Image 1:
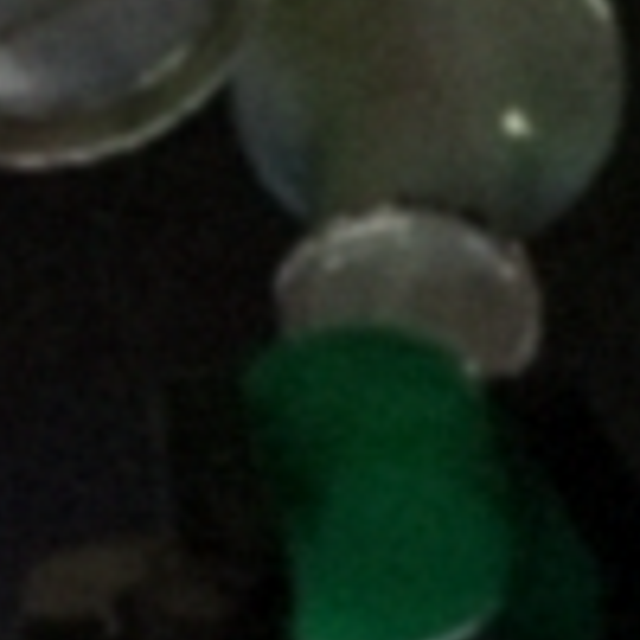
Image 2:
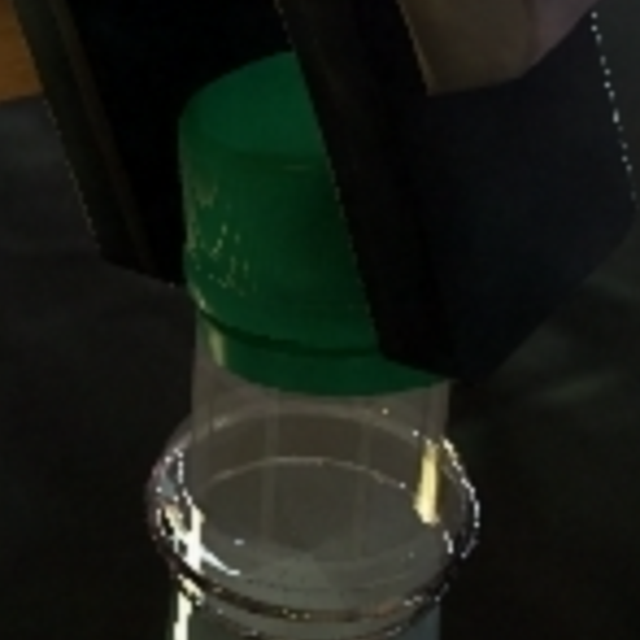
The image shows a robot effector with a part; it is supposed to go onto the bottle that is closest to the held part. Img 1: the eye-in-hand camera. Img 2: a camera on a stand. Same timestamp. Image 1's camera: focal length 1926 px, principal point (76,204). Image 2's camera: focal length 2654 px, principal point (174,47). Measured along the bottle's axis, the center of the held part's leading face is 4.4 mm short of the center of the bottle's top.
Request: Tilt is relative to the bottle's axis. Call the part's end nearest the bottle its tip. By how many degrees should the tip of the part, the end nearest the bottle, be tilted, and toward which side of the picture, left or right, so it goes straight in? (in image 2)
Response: 8° to the left

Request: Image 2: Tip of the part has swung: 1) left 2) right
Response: 2

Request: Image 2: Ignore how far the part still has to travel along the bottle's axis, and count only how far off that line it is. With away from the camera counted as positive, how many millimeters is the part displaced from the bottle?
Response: -3 mm

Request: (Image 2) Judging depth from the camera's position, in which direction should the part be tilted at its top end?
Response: Toward the camera's position

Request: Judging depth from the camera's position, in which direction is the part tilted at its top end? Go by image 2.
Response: Away from the camera's position
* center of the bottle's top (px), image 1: (399,412)
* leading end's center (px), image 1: (348,428)
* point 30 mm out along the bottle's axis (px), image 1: (382,633)
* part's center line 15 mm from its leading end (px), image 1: (372,541)
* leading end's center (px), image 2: (364,320)
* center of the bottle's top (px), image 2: (323,337)
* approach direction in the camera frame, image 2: [-0.03, 0.86, 0.50]
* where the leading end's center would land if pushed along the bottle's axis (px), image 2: (360,367)
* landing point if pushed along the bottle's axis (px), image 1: (351,400)

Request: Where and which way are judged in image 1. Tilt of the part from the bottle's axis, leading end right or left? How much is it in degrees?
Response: left, 12°

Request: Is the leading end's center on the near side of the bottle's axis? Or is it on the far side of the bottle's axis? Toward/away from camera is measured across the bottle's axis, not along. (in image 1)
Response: near side
